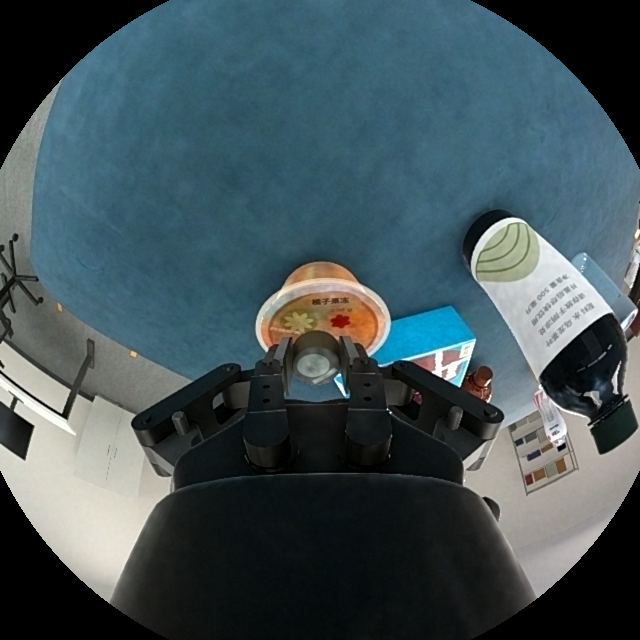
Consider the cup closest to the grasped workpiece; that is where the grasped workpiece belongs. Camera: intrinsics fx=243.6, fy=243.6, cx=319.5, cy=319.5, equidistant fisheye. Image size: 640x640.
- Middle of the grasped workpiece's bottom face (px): [316, 350]
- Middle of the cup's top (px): [322, 336]
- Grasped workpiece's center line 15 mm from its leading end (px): [316, 364]
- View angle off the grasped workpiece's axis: 36°
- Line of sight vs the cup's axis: 50°
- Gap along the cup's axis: 1.16 cm
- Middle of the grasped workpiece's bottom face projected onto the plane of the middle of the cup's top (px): [315, 336]
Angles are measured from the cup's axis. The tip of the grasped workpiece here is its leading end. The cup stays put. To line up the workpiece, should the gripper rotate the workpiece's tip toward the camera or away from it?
Rotate the tip 18° toward the camera.
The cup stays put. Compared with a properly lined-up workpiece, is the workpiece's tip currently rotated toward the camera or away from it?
The tip is rotated 18° away from the camera.
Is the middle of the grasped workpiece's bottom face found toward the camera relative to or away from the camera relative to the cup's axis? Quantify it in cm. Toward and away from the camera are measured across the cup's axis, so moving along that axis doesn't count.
Toward, 0.04 cm
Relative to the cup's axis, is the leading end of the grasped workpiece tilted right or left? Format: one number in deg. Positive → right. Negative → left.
0
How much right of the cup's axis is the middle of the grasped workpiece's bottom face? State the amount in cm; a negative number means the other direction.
-0.46
